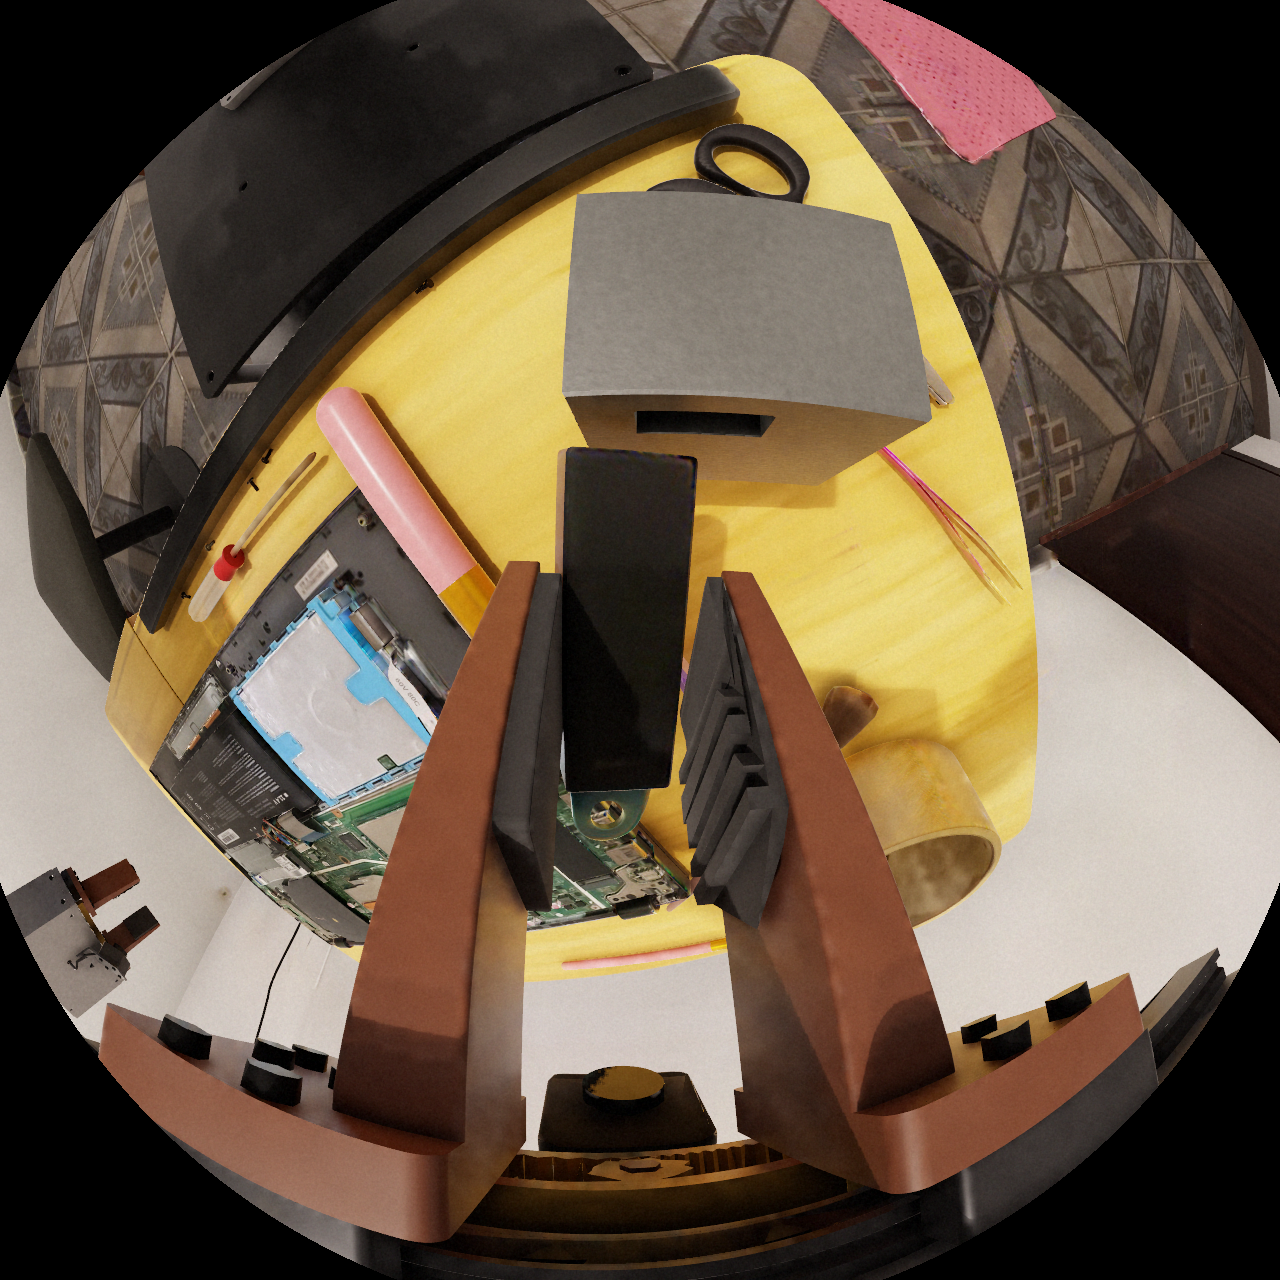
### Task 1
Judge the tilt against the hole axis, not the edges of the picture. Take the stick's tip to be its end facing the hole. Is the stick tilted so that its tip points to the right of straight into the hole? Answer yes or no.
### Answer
yes

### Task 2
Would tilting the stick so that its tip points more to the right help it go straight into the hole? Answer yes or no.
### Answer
no

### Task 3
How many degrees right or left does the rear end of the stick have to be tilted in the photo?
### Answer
4.3° right.

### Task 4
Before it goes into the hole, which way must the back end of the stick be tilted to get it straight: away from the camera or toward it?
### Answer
The back end must be tilted 13.8° toward the camera.

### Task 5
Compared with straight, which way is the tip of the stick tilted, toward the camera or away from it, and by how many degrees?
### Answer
Toward the camera, 13.8°

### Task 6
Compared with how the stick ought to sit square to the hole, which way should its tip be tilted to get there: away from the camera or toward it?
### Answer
Away from the camera

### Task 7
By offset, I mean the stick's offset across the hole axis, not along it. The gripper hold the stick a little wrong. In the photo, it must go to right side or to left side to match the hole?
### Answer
Right side

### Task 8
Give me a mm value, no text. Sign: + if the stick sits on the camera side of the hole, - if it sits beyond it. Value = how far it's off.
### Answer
0.8

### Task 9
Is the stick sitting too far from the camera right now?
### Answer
No
